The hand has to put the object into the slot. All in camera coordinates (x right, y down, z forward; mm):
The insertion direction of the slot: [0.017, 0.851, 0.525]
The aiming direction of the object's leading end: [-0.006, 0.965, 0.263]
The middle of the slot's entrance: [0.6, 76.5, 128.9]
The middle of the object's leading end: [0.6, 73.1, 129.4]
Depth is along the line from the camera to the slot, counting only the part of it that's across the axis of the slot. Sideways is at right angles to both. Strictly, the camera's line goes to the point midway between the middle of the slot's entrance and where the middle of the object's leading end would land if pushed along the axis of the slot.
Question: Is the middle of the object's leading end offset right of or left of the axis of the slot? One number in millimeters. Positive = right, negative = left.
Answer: 0.1

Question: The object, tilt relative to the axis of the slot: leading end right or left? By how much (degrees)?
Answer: left, 2 degrees

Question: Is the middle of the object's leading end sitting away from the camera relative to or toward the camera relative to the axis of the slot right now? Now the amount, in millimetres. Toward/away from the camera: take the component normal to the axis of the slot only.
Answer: away, 2.2 mm

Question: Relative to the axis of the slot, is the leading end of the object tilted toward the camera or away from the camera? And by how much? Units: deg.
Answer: toward, 16 degrees
